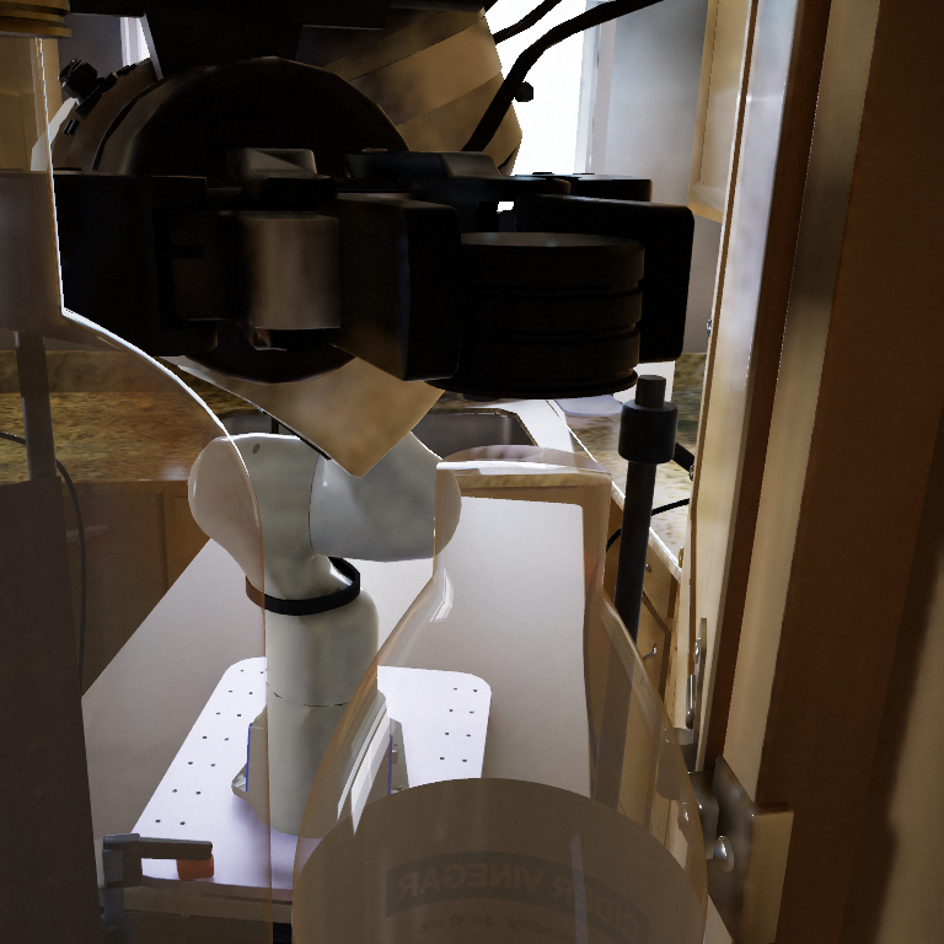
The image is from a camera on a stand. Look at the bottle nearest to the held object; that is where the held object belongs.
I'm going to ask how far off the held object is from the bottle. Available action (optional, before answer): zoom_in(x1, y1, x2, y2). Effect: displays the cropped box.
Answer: zoom_in(320, 90, 790, 560)
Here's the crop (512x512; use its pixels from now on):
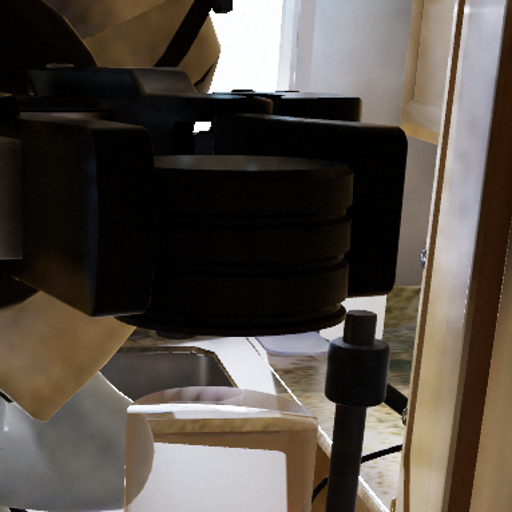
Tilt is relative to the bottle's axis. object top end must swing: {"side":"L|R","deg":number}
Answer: {"side":"R","deg":2}
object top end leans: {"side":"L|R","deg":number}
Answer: {"side":"L","deg":2}
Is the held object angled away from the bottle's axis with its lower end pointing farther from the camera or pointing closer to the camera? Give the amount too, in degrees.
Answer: 4° closer
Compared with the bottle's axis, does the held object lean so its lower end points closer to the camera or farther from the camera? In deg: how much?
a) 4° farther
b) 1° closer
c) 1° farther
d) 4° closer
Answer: d
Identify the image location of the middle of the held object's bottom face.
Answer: (227, 314)
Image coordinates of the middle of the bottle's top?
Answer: (222, 416)
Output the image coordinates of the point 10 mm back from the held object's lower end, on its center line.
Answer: (229, 234)
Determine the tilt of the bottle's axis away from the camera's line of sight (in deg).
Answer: 71
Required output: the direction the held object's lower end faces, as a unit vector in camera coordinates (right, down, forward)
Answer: [-0.01, 0.96, 0.27]
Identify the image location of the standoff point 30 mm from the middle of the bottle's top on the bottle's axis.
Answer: (236, 185)
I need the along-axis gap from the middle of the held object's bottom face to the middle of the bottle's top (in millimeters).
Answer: 13.8
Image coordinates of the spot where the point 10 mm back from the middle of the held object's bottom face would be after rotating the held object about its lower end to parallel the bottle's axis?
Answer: (232, 235)
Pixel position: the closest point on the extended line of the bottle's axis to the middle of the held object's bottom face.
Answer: (228, 314)
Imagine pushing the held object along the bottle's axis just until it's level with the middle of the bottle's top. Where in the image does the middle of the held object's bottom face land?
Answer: (221, 416)
